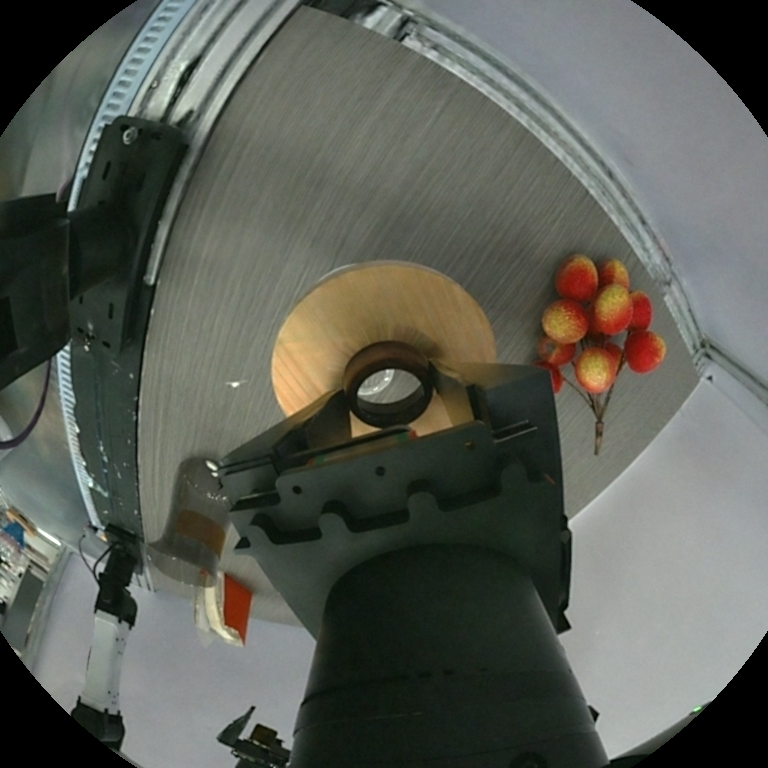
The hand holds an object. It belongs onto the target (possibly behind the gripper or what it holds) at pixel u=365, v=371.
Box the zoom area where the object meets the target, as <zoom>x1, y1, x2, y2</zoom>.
<zoom>190, 170, 500, 480</zoom>
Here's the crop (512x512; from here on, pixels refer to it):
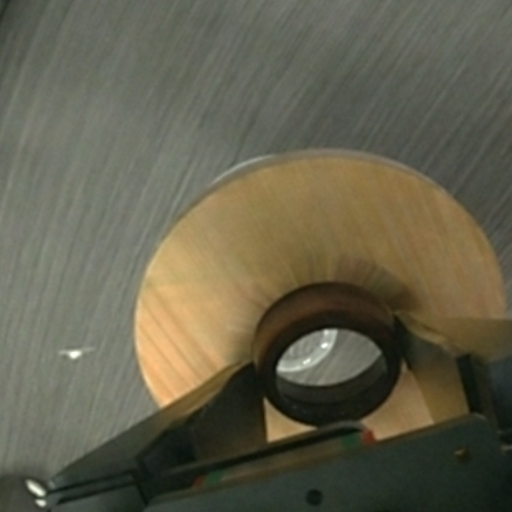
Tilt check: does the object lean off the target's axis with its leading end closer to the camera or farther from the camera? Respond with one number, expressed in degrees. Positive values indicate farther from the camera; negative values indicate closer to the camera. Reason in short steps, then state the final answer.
If it were straight, the object would be seen about 30° from end-on
It's seen about 32° from end-on
Its rear end leans 32 - 30 = 2° farther from the camera, so its leading end points closer to the camera
Answer: -2
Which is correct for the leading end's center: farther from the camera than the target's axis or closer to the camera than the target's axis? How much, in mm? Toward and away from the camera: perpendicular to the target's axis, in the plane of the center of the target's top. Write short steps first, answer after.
Leading end at [322, 328], target at [289, 333]
Gap along the axis ≈ 8.7 mm
Pushed straight on, it lands at [319, 316]
Its miss has a component of 12.5 px closer to the camera
Scale that way ≈ 2.48 px/mm
Offset = 12.5 / 2.48 = 5.0 mm
Answer: Closer, 5.0 mm
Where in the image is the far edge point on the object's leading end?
[338, 454]
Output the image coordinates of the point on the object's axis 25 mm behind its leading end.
[330, 372]
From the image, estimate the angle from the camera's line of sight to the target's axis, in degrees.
30°
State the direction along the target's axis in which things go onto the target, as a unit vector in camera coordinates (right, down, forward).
[-0.10, -0.53, 0.84]
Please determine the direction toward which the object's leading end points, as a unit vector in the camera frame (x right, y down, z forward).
[-0.10, -0.56, 0.82]
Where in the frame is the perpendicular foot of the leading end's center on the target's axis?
[291, 346]
